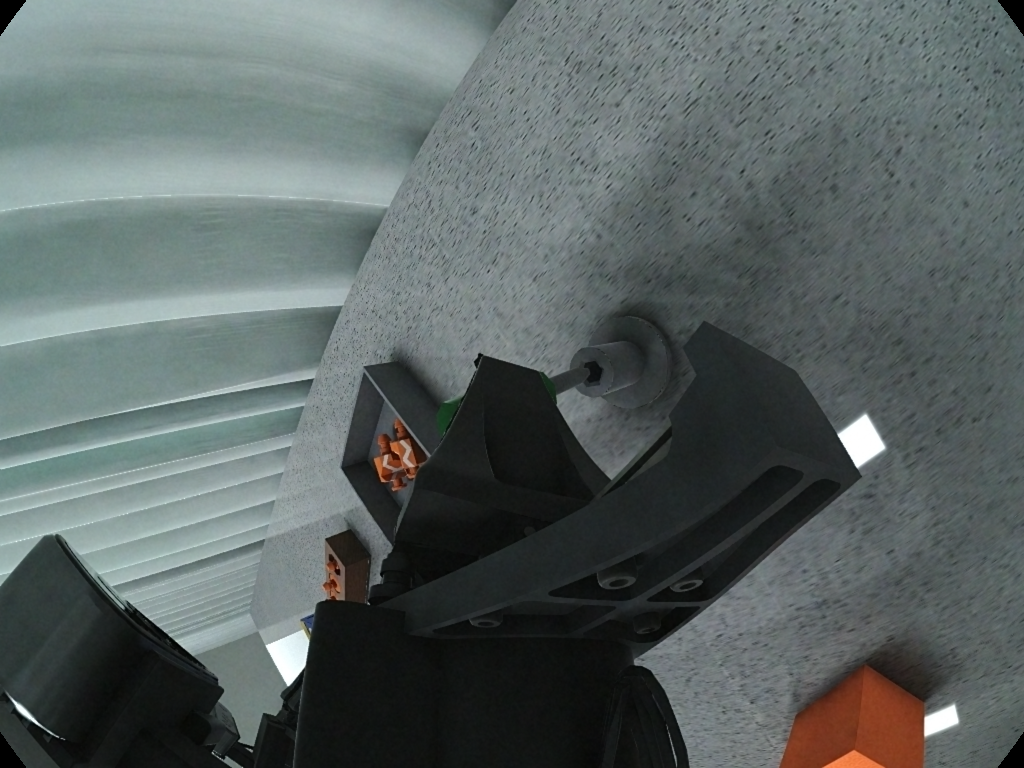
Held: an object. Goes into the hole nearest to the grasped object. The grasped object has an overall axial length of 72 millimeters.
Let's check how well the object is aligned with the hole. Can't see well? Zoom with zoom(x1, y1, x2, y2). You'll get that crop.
zoom(540, 310, 640, 410)
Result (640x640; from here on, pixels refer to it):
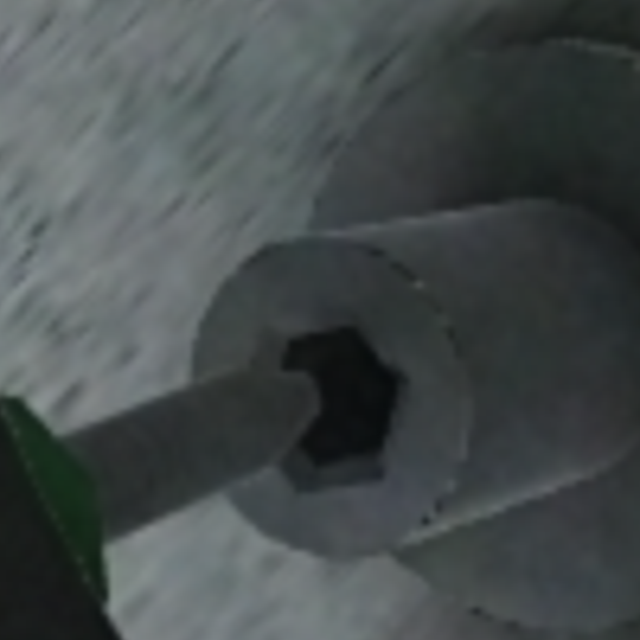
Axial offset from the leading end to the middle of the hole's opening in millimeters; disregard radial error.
5.5 mm
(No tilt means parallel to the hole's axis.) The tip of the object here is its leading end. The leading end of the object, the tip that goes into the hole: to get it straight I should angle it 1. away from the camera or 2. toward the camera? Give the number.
1
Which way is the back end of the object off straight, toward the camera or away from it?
Away from the camera, by 4°.
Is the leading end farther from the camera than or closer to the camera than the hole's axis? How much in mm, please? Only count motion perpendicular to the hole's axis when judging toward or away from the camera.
Closer, 1.9 mm
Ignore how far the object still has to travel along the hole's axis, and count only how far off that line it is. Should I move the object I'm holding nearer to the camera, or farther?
I should move it farther.
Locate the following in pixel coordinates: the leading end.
(303, 395)
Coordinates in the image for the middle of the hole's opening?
(324, 399)
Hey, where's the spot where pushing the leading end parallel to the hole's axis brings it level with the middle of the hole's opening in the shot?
(345, 384)
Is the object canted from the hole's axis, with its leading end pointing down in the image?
No
